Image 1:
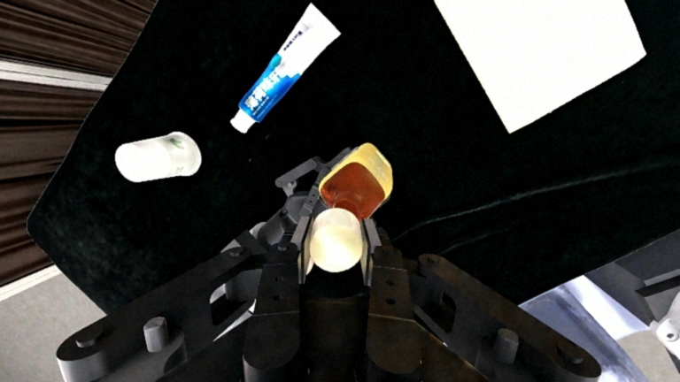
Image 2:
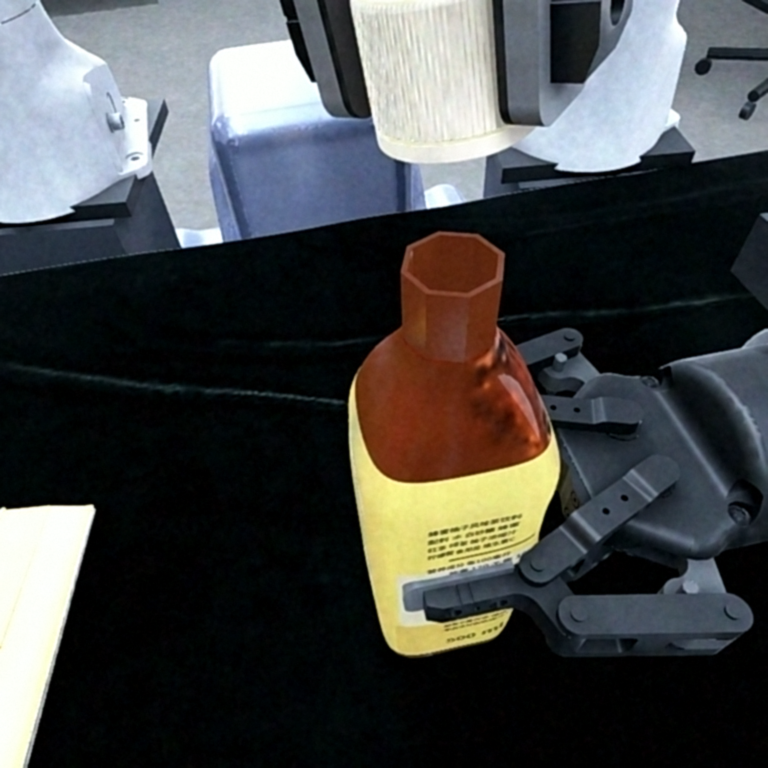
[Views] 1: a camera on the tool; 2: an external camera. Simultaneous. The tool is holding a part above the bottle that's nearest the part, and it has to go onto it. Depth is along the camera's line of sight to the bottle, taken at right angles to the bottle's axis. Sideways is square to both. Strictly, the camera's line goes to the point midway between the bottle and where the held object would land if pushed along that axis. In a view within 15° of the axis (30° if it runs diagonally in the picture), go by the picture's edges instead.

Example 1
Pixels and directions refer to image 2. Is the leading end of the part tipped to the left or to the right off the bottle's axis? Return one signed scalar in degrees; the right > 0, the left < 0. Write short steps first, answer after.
Leading end at (458, 130)
20 mm back along its center line: (444, 9)
If it were straight, that would be at (463, 10)
The difference has a component of 19.1 px to the left
At about 6.15 px/mm, that's 19.1 / 6.15 = 3.1 mm
Its back end leans asin(3.1 / 20) = 9° that way, so its leading end points to the right
So: +9

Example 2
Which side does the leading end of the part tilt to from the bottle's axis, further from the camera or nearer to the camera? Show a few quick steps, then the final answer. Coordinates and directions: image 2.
If it were straight, the part would be seen about 63° from end-on
It's seen about 68° from end-on
Its back end leans 68 - 63 = 5° further from the camera, so its leading end points nearer to the camera
So: nearer
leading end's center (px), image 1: (337, 230)
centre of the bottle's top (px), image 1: (344, 213)
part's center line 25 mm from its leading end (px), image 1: (336, 249)
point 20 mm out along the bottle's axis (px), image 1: (340, 223)
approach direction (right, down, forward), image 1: [0.18, -0.27, 0.95]
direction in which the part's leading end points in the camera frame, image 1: [0.00, -0.28, 0.96]
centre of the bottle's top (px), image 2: (453, 262)
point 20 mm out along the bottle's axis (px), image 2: (456, 182)
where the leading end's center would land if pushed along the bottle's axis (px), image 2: (452, 262)
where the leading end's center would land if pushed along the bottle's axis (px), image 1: (344, 213)
